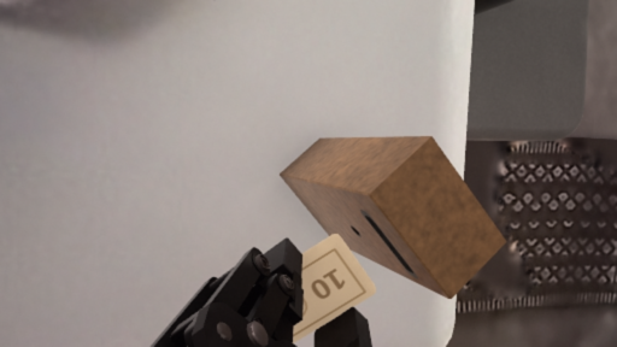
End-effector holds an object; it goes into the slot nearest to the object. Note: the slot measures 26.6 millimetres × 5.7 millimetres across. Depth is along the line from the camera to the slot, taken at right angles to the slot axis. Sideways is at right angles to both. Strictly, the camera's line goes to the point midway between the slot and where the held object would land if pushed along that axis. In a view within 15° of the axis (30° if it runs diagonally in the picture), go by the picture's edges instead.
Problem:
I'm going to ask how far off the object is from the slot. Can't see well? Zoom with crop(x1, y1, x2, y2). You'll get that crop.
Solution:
crop(270, 157, 460, 347)
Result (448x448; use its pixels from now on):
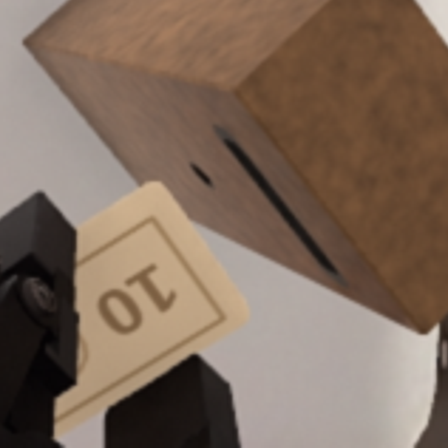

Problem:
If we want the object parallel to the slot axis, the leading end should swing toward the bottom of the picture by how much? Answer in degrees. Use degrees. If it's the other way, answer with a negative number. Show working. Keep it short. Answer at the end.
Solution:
Leading end at (208, 247)
20 mm back along its center line: (90, 320)
If it were straight, that would be at (105, 346)
The difference has a component of 29.9 px toward the top of the picture
At about 7.17 px/mm, that's 29.9 / 7.17 = 4.2 mm
Its tail end leans asin(4.2 / 20) = 12° that way, so its leading end points toward the bottom of the picture
=> -12

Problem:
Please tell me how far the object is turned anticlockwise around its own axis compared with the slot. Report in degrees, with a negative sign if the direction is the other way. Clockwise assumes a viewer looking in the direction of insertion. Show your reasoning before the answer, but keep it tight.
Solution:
Across its leading end, its midline runs from (160, 179) to (254, 313)
Matched to the slot, that would run from (159, 178) to (254, 314)
So it's rolled about 2° clockwise
=> -2

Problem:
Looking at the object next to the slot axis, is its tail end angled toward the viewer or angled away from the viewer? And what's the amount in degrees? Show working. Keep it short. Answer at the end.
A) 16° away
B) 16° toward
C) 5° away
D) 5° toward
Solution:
If it were straight, the object would be seen about 81° from end-on
It's seen about 97° from end-on
Its tail end leans 97 - 81 = 16° away from the viewer, so its leading end points toward the viewer
=> A
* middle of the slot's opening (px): (281, 207)
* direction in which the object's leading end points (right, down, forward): [0.83, -0.54, -0.11]
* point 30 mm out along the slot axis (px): (130, 353)
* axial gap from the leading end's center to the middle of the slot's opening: 11.9 mm
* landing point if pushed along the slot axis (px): (266, 191)
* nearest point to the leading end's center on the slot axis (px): (223, 264)
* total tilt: 20°
